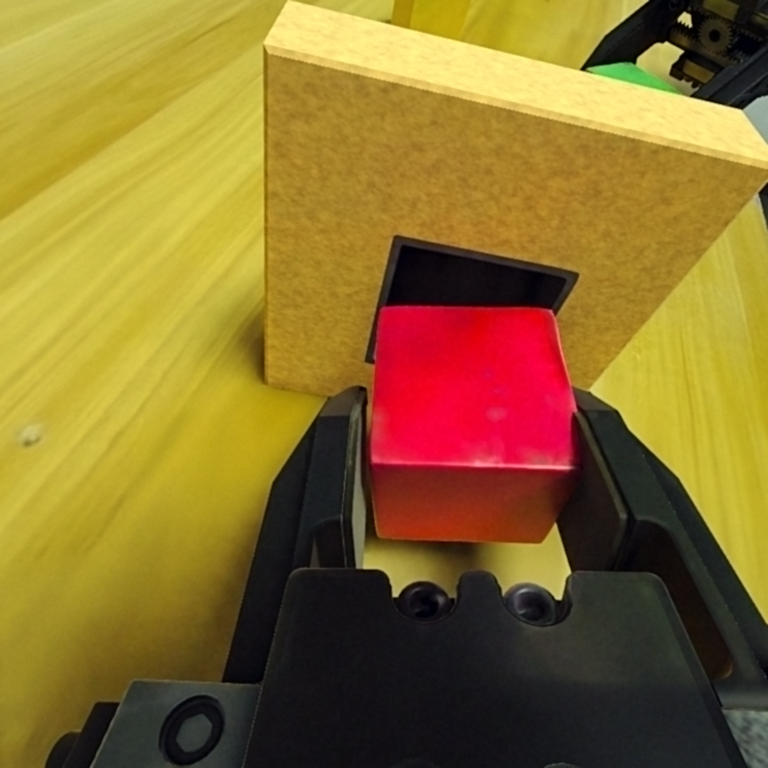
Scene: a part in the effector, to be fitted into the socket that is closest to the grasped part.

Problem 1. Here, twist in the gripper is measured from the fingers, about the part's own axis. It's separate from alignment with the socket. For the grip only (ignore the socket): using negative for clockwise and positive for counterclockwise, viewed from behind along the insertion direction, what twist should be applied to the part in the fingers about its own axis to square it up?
2°

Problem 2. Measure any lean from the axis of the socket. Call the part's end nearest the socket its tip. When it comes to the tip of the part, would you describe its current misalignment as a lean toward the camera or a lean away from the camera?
Toward

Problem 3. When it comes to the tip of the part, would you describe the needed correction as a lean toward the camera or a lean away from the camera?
Away

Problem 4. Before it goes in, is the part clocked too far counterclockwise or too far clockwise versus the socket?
counterclockwise

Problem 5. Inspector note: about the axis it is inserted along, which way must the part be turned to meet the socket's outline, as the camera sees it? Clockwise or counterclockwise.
clockwise

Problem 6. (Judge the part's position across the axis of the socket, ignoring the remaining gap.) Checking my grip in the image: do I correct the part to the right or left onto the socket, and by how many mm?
Right, 1 mm

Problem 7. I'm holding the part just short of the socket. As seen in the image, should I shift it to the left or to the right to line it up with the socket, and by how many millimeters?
To the right, 1 mm

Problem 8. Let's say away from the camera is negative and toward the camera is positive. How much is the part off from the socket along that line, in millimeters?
-4 mm
